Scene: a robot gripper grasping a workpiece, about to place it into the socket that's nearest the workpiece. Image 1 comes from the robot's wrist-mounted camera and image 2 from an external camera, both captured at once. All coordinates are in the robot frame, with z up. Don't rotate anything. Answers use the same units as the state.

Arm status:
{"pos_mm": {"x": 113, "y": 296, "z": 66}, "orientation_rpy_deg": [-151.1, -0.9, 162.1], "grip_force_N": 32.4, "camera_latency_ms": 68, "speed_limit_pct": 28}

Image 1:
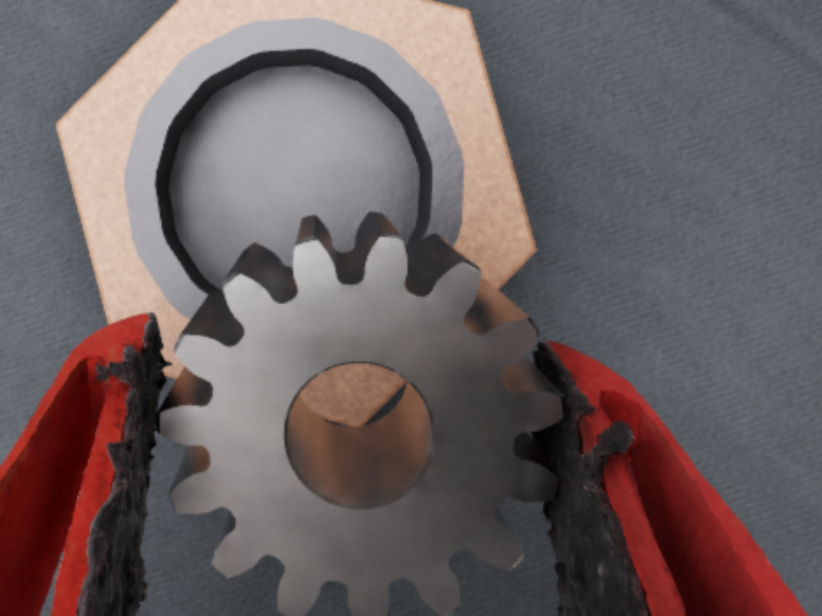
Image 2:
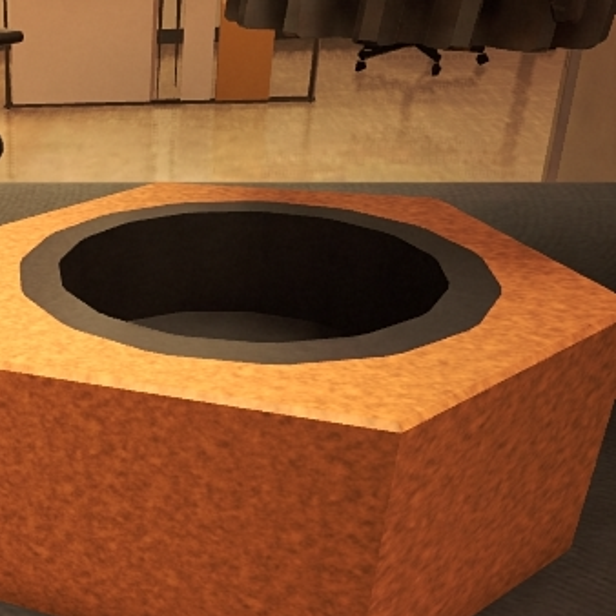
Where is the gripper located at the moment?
{"x": 113, "y": 296, "z": 66}
